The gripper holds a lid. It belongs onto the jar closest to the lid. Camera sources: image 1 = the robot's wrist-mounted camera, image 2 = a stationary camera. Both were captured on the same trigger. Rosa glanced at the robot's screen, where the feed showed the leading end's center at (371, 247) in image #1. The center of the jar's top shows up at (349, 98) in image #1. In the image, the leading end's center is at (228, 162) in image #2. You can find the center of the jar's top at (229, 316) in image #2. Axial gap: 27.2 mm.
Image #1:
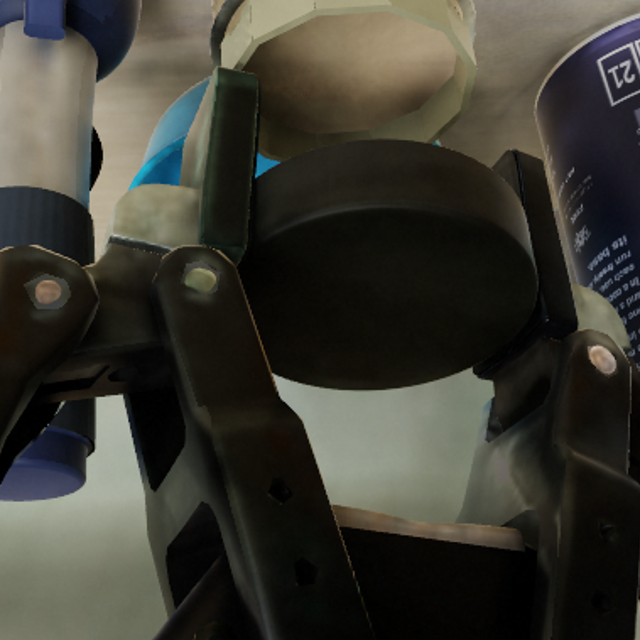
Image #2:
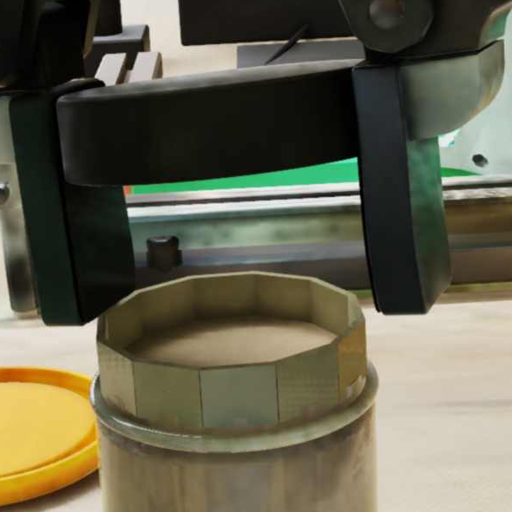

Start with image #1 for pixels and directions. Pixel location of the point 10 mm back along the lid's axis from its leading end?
(374, 296)
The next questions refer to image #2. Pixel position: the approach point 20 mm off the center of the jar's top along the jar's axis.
(221, 199)
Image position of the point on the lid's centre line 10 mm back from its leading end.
(220, 98)
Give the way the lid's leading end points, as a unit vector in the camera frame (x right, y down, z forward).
[0.12, 0.98, 0.14]
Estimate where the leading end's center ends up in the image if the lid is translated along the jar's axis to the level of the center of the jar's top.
(238, 326)
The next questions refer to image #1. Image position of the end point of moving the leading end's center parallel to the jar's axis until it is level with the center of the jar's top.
(355, 115)
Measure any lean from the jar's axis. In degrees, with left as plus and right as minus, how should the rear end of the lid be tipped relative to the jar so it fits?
-2°
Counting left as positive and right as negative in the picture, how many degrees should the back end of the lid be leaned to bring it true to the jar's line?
-2°
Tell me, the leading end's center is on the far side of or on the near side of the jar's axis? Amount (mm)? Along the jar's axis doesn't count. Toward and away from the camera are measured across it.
5.1 mm to the far side
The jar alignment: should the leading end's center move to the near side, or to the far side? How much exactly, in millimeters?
5.1 mm to the near side
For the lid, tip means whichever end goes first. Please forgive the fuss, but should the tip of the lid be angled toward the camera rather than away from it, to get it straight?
Yes
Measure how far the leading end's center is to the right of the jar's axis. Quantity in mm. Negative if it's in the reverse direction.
+0.7
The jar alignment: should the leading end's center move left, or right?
Left
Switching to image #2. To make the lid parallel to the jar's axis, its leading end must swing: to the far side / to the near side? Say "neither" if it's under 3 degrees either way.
Far side
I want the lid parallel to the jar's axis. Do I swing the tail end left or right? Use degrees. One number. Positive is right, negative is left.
+4
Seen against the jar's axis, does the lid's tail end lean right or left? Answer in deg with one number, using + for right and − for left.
-4
